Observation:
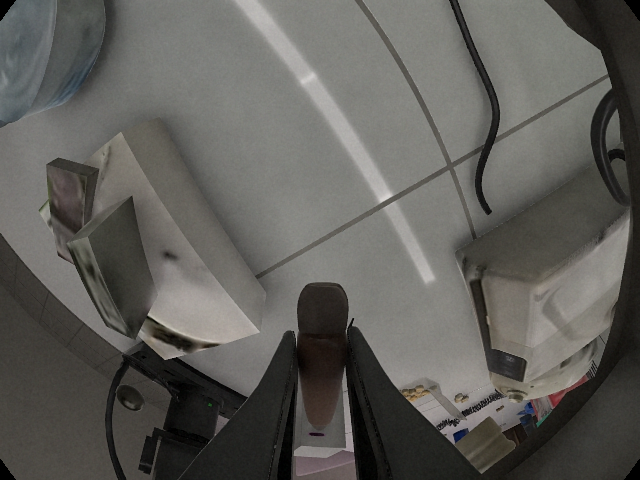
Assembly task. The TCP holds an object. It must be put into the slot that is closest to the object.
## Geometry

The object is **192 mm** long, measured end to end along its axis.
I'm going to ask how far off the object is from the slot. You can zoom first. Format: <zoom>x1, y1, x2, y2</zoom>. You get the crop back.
<zoom>280, 380, 380, 480</zoom>
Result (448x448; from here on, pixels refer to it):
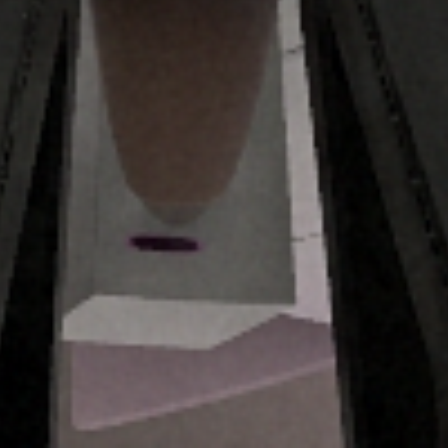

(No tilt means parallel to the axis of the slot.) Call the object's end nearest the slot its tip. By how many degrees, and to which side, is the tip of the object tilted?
17.1° to the right

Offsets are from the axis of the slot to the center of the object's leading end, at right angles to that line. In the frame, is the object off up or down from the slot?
up

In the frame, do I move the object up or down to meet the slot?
down

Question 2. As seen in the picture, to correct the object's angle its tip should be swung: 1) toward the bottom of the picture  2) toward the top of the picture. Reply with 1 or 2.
1

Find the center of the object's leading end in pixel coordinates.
(176, 224)

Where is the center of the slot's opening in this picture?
(164, 244)

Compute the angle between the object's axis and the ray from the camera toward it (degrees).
10.7

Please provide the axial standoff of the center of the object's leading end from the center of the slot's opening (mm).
5.1

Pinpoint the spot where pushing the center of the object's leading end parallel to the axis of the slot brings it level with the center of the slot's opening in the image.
(168, 231)
